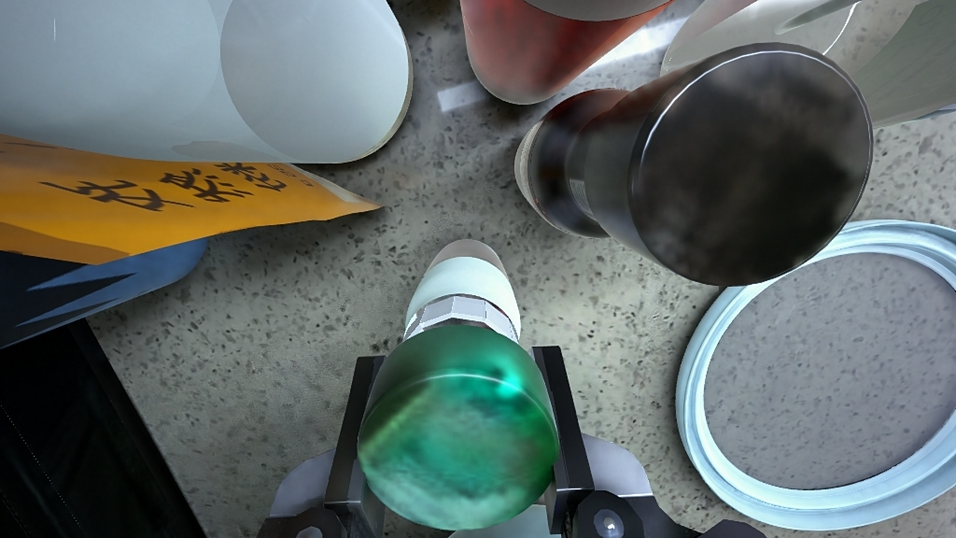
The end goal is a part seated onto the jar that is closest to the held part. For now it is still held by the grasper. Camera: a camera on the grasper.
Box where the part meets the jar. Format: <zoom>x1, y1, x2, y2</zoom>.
<zoom>250, 218, 570, 538</zoom>
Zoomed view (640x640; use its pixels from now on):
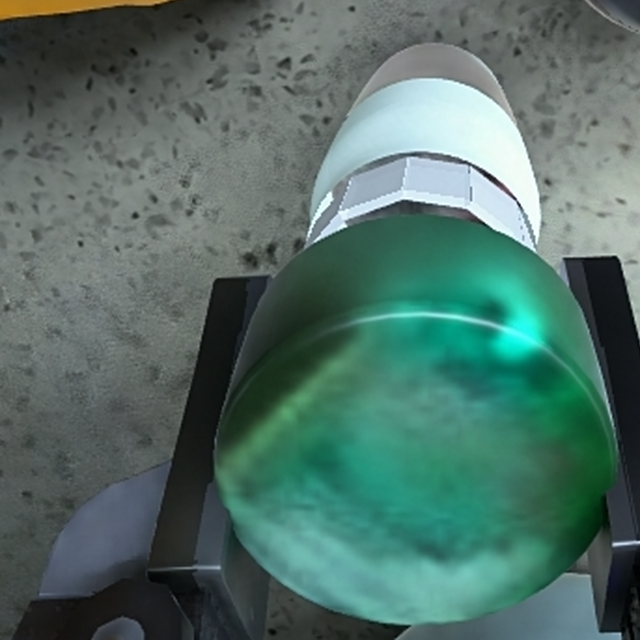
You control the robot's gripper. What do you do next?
Tilt the part's tail end 2° left and 6° toward the camera, pivoting on its leading end. Move the part 1.0 mm left and 2.2 mm away from the camera. Then guide it straight on.
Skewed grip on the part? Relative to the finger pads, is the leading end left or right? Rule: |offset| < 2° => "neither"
neither
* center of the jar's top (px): (417, 310)
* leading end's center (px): (420, 367)
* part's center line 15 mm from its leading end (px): (417, 464)
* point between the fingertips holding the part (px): (424, 304)
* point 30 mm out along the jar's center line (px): (403, 453)
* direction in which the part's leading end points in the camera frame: [-0.02, -0.36, 0.93]
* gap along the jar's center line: 17.3 mm
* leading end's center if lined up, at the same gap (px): (410, 382)
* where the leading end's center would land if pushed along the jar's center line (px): (426, 297)
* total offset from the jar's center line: 2.4 mm
